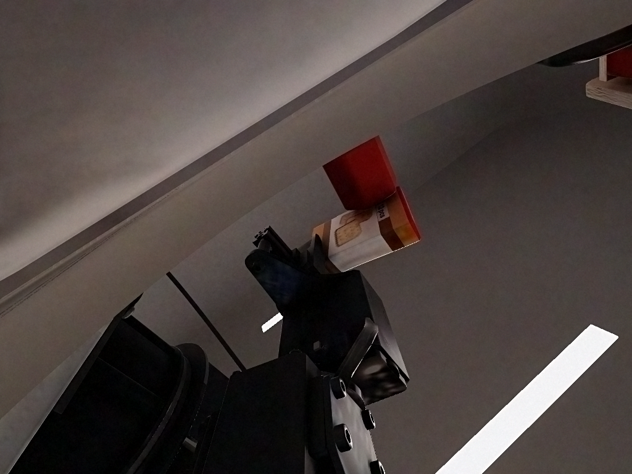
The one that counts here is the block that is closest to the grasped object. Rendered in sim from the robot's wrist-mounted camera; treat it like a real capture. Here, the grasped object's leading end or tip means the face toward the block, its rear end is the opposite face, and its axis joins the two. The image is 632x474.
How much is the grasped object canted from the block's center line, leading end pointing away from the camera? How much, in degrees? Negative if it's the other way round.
-1.2

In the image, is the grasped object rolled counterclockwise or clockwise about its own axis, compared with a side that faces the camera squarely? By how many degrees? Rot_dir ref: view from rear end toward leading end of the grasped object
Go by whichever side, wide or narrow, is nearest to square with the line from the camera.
Counterclockwise, 18.0°

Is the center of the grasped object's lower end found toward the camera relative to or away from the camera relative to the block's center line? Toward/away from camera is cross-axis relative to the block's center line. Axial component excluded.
Toward

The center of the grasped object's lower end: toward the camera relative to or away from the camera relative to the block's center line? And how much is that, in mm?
Toward, 20.2 mm

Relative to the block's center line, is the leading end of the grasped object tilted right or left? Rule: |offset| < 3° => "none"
Left
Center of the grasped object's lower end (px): (352, 224)
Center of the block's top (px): (371, 194)
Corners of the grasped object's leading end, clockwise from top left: (312, 227), (399, 183), (412, 220), (302, 268)
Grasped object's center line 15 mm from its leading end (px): (362, 240)
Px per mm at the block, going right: 1.4
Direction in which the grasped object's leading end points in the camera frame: [-0.56, -0.71, -0.42]
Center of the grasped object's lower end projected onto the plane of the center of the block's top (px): (349, 218)
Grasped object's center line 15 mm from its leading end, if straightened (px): (361, 241)
